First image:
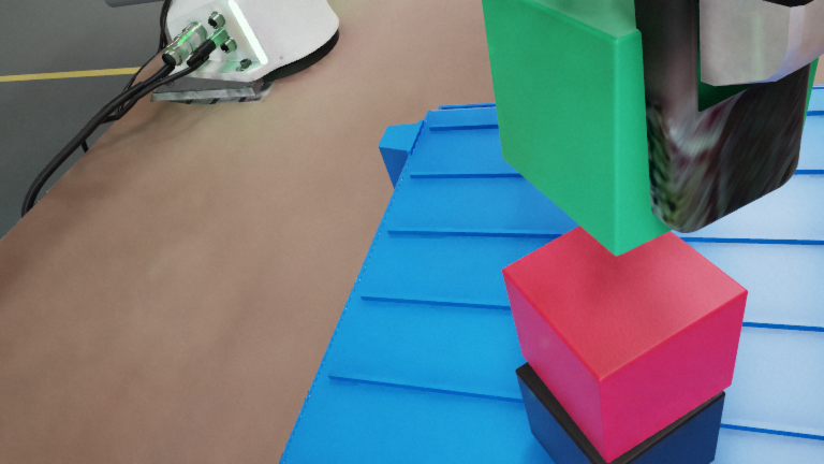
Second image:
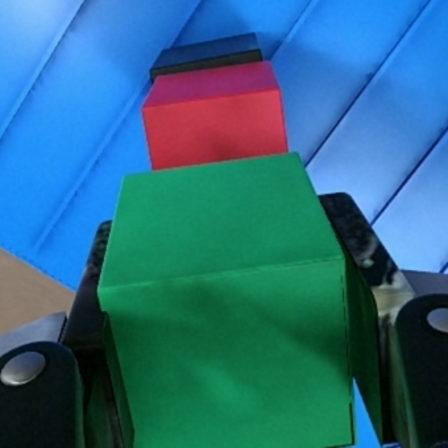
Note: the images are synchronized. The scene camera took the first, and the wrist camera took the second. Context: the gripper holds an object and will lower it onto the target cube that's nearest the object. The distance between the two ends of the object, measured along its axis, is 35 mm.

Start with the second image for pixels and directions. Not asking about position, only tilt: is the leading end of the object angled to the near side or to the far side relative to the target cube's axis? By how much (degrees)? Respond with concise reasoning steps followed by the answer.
If it were straight, the object would be seen about 29° from end-on
It's seen about 33° from end-on
Its rear end leans 33 - 29 = 4° to the far side, so its leading end points to the near side
Answer: near side, 4°
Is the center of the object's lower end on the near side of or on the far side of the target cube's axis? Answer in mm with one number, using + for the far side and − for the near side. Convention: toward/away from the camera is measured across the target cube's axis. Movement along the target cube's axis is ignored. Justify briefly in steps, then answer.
The second image: leading end at (221, 238), target cube at (219, 163)
The first image: leading end at (635, 165), target cube at (615, 278)
Let g be the gap along the axis, d the offset away from the second image's camera, and s the offset to the right in the second image
s ≈ 0.8 mm
In the second image it looks 15.3 mm out along the axis: 0.37 g + 0.93 d - 0.01 s = 15.3
In the first image it looks 20.2 mm out along the axis: 0.64 g + 0.35 d + 0.69 s = 20.2
Solving: g = 27.7 mm, d = 5.4 mm
Answer: 5.4
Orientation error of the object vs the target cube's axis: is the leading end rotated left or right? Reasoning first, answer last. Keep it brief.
Leading end at (221, 238)
30 mm back along its center line: (232, 347)
If it were straight, that would be at (218, 335)
The difference has a component of 14.2 px right
At about 6.38 px/mm, that's 14.2 / 6.38 = 2.2 mm
Its rear end leans asin(2.2 / 30) = 4° that way, so its leading end points left
Answer: left
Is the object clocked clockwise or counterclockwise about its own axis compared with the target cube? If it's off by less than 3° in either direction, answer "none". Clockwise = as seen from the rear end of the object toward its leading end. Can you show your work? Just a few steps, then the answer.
Across its leading end, its midline runs from (137, 249) to (304, 227)
Matched to the target cube, that would run from (137, 251) to (304, 225)
So it's rolled about 1° clockwise
Answer: none
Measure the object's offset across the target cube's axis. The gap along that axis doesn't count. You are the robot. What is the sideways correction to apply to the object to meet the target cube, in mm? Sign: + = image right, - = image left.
-0.8 mm
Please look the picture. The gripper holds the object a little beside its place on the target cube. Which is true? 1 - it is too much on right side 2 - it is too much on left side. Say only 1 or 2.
1
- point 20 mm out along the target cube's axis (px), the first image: (612, 210)
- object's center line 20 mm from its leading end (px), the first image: (638, 62)
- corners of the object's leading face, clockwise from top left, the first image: (501, 159), (650, 96), (795, 172), (615, 258)
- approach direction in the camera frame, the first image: [0.25, 0.69, 0.68]
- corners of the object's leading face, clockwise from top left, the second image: (122, 173), (298, 150), (311, 297), (150, 319)
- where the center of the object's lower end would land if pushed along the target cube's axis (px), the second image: (222, 183)
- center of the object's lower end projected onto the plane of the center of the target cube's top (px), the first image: (636, 267)
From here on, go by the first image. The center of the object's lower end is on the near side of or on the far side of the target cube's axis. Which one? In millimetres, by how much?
far side, 3.1 mm
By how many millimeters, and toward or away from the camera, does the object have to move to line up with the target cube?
3.1 mm toward the camera.
